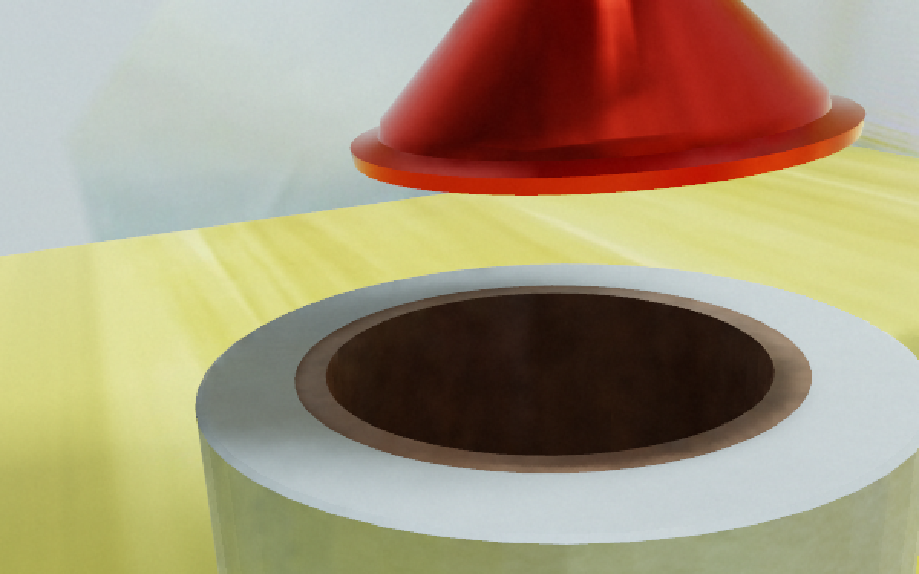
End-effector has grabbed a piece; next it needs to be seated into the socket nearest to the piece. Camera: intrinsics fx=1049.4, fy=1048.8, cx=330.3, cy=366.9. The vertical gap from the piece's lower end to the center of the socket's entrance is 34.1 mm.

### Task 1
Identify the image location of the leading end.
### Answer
(593, 137)
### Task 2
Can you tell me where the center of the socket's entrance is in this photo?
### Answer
(540, 359)
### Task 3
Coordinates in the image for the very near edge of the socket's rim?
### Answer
(535, 455)
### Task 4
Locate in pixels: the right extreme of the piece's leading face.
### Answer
(856, 119)
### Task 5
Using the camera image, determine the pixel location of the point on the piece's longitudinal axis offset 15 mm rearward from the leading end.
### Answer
(591, 19)
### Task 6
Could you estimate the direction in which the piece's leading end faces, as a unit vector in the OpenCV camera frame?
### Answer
[0.11, 0.92, 0.37]
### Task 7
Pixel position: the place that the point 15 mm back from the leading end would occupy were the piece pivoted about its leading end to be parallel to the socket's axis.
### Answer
(593, 19)
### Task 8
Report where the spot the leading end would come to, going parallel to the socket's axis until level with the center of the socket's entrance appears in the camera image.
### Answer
(591, 374)
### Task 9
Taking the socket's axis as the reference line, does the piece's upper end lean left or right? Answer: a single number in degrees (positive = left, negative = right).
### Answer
1
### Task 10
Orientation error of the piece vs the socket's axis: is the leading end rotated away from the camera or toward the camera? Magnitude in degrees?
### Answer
Away, 1 deg
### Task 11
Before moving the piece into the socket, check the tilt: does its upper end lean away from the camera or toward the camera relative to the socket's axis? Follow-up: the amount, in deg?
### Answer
Toward, 1 deg
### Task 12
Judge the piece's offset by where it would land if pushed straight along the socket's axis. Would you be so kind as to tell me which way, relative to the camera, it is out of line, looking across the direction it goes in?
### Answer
Toward the camera
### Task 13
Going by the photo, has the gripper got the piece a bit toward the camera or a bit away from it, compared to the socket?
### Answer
A bit toward the camera, 6 mm.
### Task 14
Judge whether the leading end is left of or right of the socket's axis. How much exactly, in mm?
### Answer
Right, 7 mm
